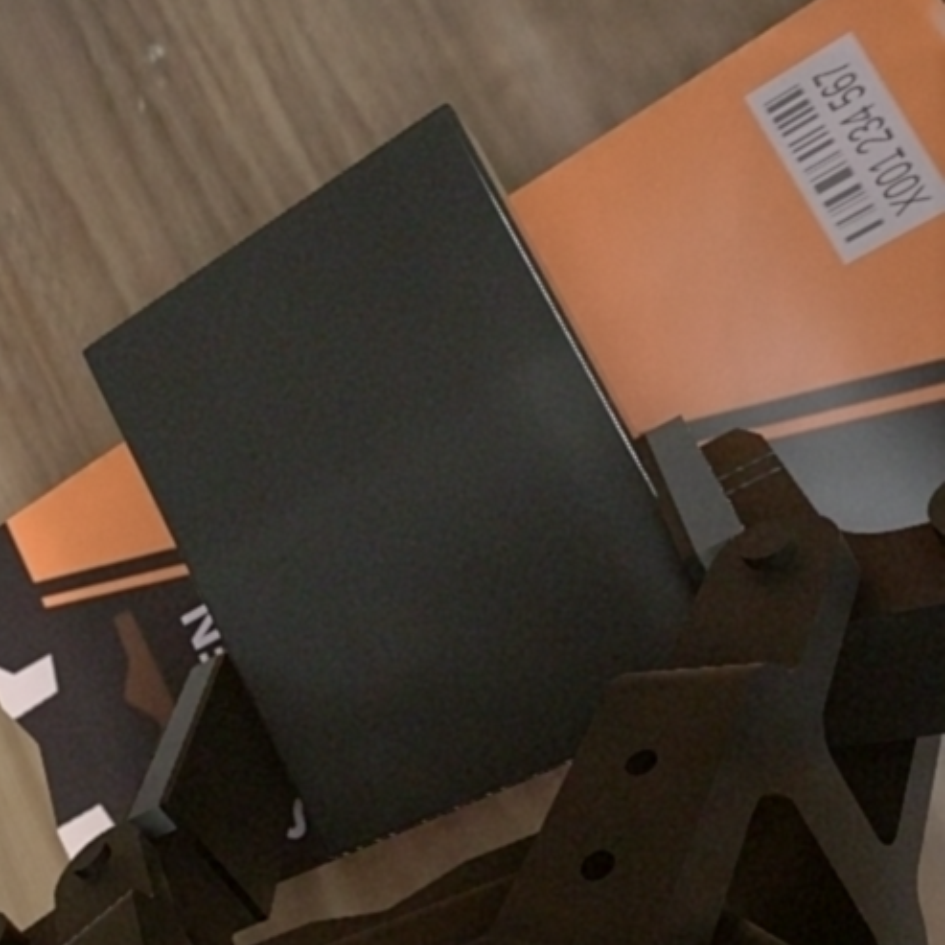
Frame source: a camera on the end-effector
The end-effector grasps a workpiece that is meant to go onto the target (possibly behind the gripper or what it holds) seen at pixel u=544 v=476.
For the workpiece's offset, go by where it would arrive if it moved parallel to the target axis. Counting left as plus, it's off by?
17.0 mm
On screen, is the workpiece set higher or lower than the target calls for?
lower
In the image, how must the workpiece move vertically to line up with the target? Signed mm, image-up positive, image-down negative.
+1.9 mm
